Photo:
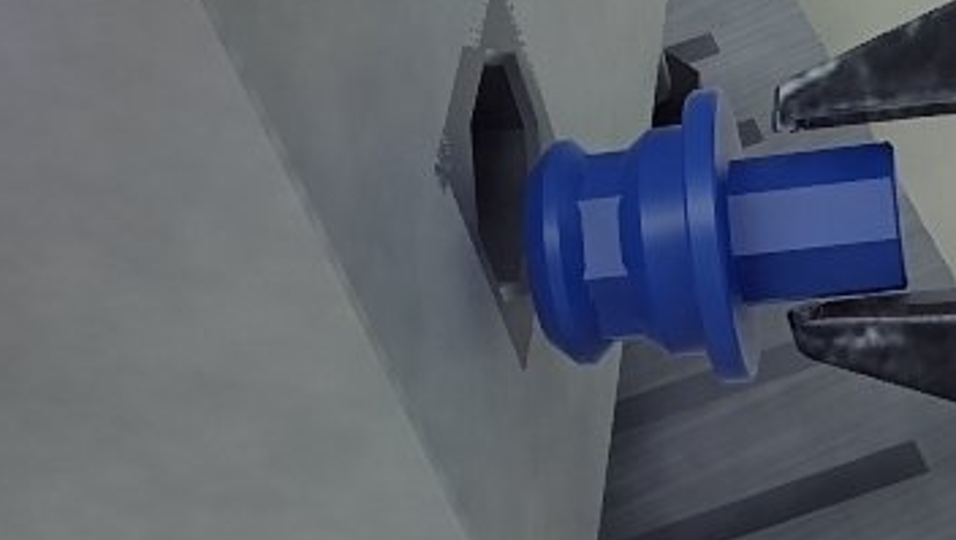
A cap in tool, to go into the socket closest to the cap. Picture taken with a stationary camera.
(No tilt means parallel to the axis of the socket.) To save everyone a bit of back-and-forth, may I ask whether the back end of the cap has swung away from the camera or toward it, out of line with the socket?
Away
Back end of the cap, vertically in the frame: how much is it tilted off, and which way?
3°, up
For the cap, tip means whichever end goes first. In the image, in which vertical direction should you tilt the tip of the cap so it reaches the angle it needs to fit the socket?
Up
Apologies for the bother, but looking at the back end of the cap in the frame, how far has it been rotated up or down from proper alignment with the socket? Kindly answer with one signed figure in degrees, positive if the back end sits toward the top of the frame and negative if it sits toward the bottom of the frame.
+3°
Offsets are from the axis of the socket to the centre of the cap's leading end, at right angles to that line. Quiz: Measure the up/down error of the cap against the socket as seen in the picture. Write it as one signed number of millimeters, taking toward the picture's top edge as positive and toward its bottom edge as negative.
-6.9 mm
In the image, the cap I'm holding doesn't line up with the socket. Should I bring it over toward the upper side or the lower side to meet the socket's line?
upper
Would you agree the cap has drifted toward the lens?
Yes
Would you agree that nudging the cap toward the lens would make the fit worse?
Yes
